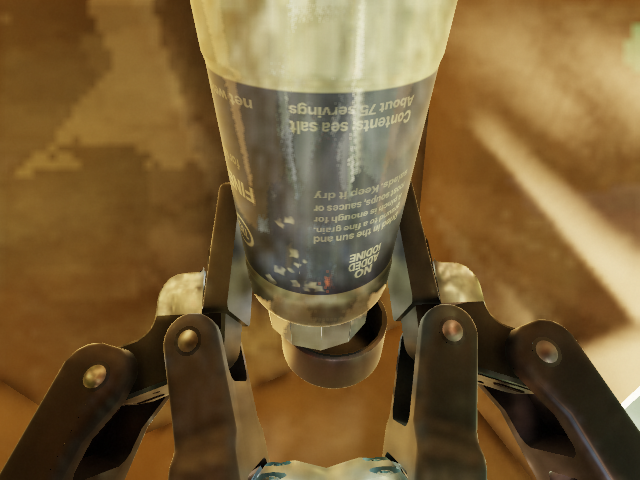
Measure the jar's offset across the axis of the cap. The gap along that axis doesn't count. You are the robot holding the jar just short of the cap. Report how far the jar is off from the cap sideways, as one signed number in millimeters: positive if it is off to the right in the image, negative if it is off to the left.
-6.3 mm
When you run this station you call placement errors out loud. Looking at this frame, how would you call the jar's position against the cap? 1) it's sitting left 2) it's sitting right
1
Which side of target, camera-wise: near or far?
Near.
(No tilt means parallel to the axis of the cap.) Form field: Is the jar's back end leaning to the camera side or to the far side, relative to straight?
The back end leans 8° to the camera side.
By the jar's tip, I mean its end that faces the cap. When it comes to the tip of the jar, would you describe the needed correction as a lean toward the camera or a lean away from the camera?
Toward
